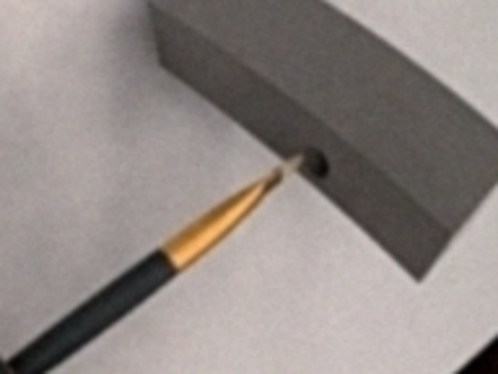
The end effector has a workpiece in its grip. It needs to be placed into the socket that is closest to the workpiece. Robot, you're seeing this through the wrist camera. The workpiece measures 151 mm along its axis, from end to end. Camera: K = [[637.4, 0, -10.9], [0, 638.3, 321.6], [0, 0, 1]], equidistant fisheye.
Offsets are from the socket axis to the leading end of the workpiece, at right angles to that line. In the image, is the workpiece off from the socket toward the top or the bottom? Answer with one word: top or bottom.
top

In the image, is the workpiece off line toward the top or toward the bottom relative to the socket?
Toward the top

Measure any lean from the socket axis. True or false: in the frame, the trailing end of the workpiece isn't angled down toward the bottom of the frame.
True

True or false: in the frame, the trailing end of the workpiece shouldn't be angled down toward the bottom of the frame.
False

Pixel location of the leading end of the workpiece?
(302, 156)

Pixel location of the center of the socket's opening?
(315, 162)

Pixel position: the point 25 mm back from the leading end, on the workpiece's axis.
(226, 216)

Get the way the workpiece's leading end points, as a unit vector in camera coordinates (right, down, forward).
[0.80, -0.59, -0.06]

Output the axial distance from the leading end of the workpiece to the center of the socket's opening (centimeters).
0.17

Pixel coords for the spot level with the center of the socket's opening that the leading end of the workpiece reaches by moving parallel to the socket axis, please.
(307, 152)
